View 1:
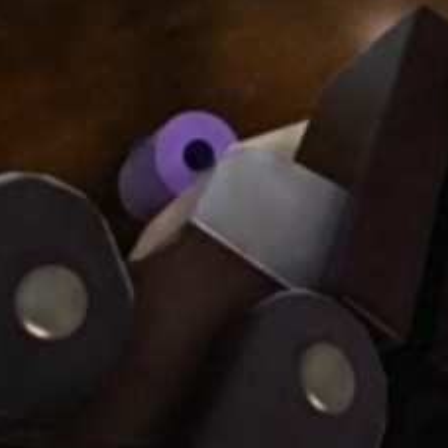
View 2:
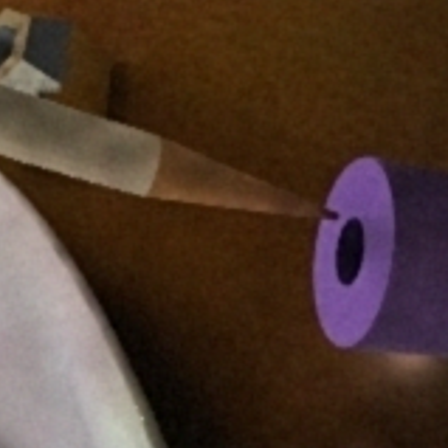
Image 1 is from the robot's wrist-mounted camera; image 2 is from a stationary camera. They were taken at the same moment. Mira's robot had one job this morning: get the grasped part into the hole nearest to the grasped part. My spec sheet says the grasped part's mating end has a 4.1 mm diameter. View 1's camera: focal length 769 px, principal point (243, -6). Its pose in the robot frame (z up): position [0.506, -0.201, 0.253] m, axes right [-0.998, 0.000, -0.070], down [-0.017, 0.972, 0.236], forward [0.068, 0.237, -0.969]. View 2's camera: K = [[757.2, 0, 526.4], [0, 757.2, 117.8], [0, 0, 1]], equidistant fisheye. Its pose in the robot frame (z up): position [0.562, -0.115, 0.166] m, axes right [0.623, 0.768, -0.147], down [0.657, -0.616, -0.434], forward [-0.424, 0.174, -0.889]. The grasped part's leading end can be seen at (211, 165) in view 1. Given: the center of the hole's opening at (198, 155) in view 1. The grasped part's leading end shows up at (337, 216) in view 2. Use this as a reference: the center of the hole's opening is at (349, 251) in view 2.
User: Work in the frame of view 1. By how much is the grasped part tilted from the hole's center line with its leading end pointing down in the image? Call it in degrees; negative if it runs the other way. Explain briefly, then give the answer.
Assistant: Leading end at (211, 165)
50 mm back along its center line: (290, 145)
If it were straight, that would be at (303, 107)
The difference has a component of 38.2 px down in the image
At about 5.93 px/mm, that's 38.2 / 5.93 = 6.4 mm
Its back end leans asin(6.4 / 50) = 7° that way, so its leading end points up in the image
Answer: -7
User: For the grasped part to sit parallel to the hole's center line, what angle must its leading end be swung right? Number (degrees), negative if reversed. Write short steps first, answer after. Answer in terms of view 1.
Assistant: Leading end at (211, 165)
50 mm back along its center line: (290, 145)
If it were straight, that would be at (303, 107)
The difference has a component of 12.4 px left
At about 5.56 px/mm, that's 12.4 / 5.56 = 2.2 mm
Its back end leans asin(2.2 / 50) = 3° that way, so its leading end points right
Answer: -3
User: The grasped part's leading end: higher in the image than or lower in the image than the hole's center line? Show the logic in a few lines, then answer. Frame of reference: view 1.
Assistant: Leading end at (211, 165), hole at (198, 155)
Gap along the axis ≈ 1.8 mm
Pushed straight in, it lands at (208, 166)
Its miss has a component of 10.6 px down in the image
Scale that way ≈ 4.44 px/mm
Offset = 10.6 / 4.44 = 2.4 mm
Answer: Lower
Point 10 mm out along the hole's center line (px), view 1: (212, 145)
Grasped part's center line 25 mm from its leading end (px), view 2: (109, 153)
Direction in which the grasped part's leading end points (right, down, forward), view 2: [0.71, 0.29, 0.65]
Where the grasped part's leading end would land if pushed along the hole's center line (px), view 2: (353, 219)
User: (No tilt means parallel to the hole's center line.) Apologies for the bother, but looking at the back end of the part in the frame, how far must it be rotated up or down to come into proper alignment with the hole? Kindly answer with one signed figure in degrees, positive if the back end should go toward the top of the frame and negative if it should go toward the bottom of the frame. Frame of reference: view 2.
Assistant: -4°
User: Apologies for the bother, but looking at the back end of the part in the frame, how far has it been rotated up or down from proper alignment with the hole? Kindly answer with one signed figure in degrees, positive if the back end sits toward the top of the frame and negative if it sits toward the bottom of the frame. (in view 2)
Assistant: +4°
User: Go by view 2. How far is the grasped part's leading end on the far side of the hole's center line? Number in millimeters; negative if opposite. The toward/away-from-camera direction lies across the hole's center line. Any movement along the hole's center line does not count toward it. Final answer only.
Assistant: 0.3
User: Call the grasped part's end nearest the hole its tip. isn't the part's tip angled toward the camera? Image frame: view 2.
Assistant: no
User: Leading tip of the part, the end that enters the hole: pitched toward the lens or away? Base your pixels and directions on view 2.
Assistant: Away
